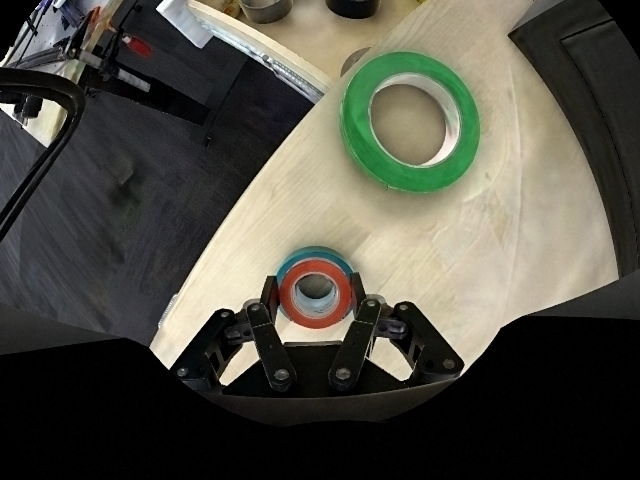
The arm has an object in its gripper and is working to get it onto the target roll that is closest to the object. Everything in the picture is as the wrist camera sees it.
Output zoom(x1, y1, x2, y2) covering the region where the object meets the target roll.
zoom(240, 220, 410, 390)
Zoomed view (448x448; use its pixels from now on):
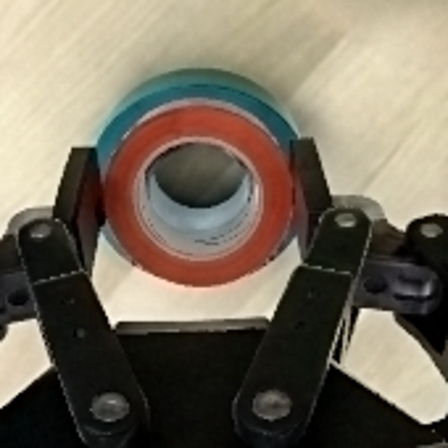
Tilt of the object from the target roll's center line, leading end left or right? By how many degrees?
0.7° right
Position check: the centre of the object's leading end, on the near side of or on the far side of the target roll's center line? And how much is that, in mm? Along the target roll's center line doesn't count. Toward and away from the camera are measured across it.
8.2 mm to the near side
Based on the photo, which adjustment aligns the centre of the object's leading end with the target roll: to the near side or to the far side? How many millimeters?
8.2 mm to the far side
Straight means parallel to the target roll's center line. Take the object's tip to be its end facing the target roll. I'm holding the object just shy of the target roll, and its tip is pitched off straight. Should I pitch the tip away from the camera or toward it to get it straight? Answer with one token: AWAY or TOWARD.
TOWARD
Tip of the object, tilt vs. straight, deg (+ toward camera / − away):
-12.1°
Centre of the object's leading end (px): [199, 182]
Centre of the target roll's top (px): [199, 192]
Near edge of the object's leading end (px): [202, 95]
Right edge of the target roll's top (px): [312, 195]
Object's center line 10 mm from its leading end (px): [198, 190]
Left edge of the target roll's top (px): [85, 187]
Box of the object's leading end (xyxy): [112, 98, 286, 263]
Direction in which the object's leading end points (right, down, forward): [0.00, -0.04, 1.00]
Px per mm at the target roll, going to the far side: 2.8
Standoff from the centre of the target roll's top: 9.2 mm
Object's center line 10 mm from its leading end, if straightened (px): [198, 197]
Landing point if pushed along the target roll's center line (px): [199, 169]
